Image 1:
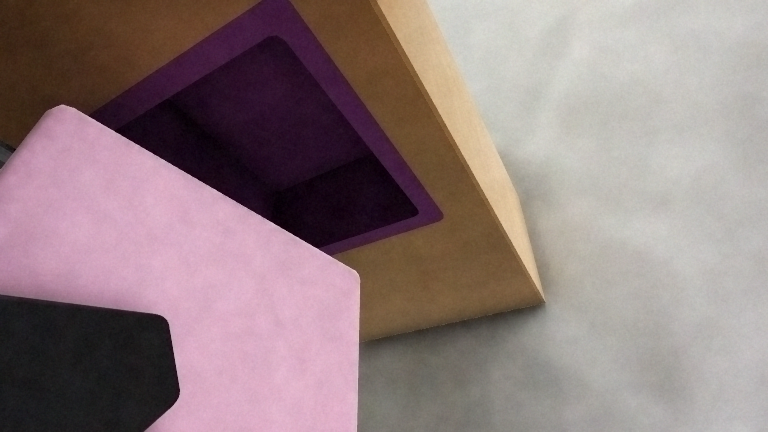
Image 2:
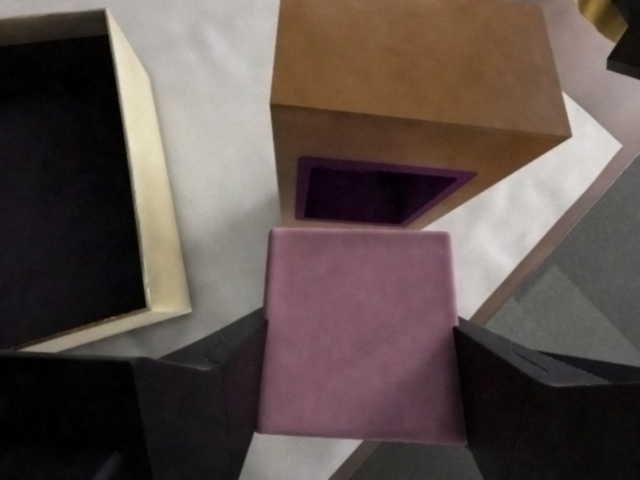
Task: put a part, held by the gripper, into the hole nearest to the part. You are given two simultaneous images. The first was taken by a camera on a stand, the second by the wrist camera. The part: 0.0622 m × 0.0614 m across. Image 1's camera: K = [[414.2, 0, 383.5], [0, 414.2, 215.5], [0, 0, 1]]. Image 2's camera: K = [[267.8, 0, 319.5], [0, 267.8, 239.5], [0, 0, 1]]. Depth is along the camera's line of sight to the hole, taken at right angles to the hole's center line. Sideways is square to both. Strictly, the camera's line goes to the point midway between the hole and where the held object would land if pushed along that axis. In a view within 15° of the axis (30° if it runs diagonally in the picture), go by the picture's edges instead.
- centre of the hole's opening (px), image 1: (266, 185)
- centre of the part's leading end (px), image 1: (162, 261)
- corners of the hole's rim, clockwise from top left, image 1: (81, 150), (277, 30), (421, 214), (260, 267)
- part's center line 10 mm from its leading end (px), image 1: (147, 304)
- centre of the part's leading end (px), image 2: (352, 246)
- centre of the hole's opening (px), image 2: (366, 201)
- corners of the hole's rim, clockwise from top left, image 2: (311, 164), (459, 177), (400, 224), (303, 217)
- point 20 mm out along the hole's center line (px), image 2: (366, 238)
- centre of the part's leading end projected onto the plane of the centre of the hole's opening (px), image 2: (352, 188)
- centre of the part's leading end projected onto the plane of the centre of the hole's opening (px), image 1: (199, 167)
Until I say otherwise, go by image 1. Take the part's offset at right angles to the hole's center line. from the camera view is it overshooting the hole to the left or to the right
to the left
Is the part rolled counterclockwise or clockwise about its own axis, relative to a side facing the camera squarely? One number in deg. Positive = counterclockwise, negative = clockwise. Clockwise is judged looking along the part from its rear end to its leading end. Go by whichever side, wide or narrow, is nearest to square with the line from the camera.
-21
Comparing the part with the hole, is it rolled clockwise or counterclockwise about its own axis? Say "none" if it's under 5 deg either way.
counterclockwise
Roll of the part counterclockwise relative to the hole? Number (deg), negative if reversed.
9
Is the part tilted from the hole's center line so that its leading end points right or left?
left
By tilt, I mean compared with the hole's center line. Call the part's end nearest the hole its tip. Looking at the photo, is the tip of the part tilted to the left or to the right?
To the left.
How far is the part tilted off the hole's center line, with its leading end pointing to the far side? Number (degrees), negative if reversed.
-1
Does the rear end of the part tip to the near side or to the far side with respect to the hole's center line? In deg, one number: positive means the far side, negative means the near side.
1
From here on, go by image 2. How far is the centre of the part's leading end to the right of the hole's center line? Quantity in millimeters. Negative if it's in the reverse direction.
-6.9
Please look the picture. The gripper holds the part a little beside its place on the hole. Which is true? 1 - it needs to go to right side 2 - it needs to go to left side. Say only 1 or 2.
1
